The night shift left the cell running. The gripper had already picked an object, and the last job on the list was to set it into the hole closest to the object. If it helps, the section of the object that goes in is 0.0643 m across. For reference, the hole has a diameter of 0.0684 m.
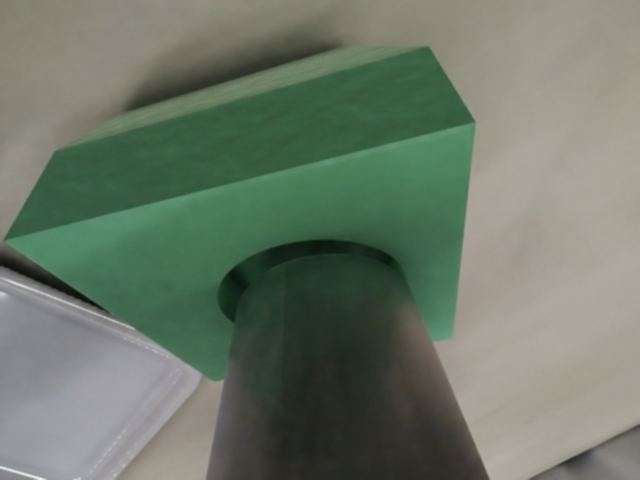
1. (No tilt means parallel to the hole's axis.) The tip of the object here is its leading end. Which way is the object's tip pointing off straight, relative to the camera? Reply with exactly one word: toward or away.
away
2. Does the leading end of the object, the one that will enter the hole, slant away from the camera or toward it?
away
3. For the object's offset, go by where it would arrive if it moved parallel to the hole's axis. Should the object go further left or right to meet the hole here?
left
